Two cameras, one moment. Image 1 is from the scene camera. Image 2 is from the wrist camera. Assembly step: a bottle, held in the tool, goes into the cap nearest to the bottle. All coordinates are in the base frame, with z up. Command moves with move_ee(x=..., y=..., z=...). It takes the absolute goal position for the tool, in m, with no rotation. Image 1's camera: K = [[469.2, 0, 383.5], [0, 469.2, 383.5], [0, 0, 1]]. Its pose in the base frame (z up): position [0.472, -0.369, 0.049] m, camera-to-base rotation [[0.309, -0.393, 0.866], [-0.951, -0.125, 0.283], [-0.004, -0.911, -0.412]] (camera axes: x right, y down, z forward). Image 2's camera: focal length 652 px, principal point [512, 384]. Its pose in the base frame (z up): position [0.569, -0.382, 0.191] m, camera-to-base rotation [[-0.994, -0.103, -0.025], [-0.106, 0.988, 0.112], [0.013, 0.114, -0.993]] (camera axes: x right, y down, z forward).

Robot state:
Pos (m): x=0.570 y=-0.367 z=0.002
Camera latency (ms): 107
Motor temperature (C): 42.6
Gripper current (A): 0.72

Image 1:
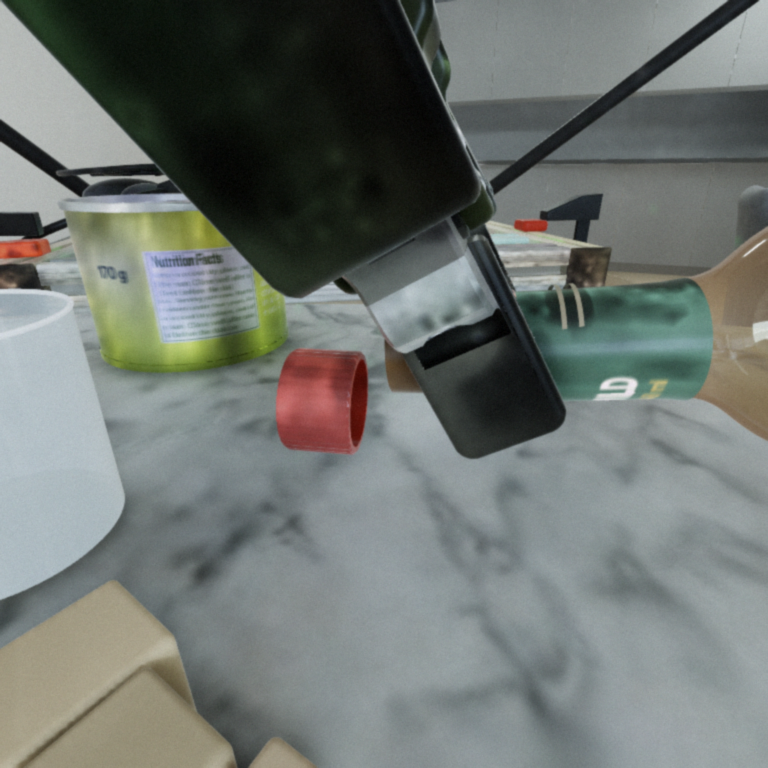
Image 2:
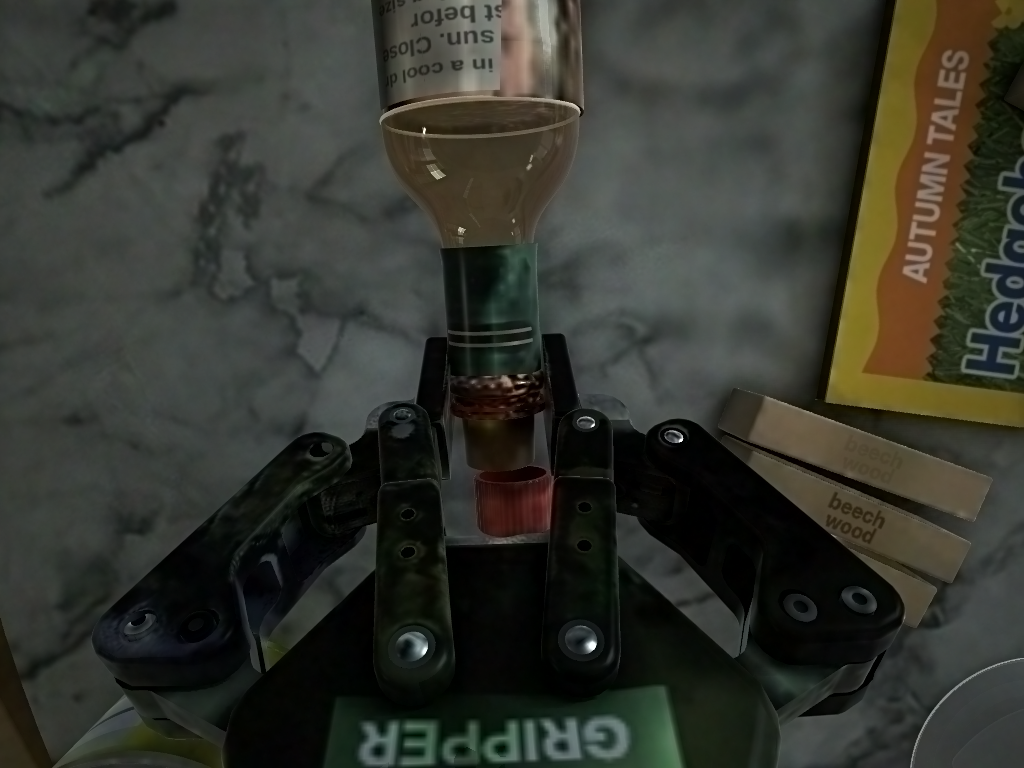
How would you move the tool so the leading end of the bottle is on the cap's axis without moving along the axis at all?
move_ee(x=0.567, y=-0.368, z=-0.010)
